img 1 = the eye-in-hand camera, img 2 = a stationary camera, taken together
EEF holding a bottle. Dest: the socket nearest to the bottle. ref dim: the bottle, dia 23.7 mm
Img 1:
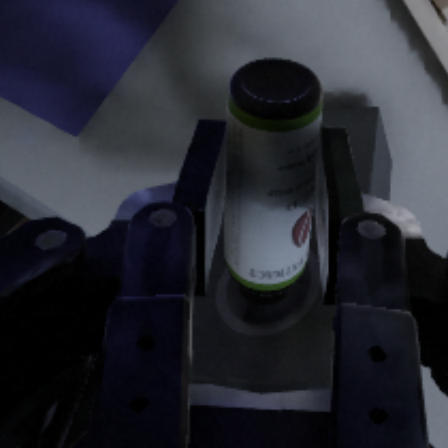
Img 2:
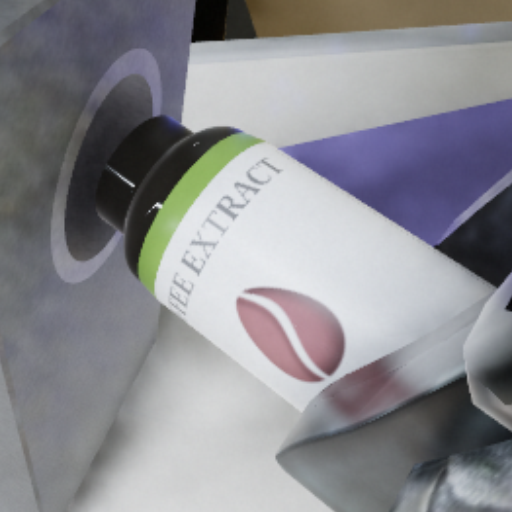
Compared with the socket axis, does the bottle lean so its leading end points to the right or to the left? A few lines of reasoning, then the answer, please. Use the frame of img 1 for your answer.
Leading end at (264, 280)
50 mm back along its center line: (272, 145)
If it were straight, that would be at (212, 149)
The difference has a component of 56.6 px to the right
At about 3.93 px/mm, that's 56.6 / 3.93 = 14.4 mm
Its tail end leans asin(14.4 / 50) = 17° that way, so its leading end points to the left
So: left

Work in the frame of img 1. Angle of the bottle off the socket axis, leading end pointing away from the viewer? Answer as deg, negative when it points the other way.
+6

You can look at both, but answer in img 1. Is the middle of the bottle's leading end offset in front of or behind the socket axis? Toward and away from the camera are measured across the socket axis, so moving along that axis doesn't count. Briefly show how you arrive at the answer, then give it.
Img 1: leading end at (264, 280), socket at (268, 283)
Img 2: leading end at (138, 170), socket at (113, 171)
Let g be the gap along the axis, d the offset away from img 1's camera, and s the offset to the right in img 1
s ≈ -0.8 mm
In img 1 it looks 1.1 mm out along the axis: 0.66 g + 0.75 d = 1.1
In img 2 it looks 3.1 mm out along the axis: 0.94 g + 0.32 d - 0.08 s = 3.1
Solving: g = 3.9 mm, d = -2.0 mm
So: in front
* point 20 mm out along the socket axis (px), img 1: (249, 235)
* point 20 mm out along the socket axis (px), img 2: (252, 219)
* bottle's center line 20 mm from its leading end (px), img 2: (260, 256)
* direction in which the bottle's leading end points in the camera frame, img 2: [-0.77, -0.57, 0.29]
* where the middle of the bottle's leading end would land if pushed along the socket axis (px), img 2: (112, 160)
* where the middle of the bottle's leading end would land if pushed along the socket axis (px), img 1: (267, 289)

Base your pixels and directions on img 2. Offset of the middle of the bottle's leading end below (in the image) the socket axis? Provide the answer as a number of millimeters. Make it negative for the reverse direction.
-1.2

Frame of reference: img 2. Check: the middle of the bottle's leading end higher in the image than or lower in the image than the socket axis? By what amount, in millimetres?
1.2 mm higher
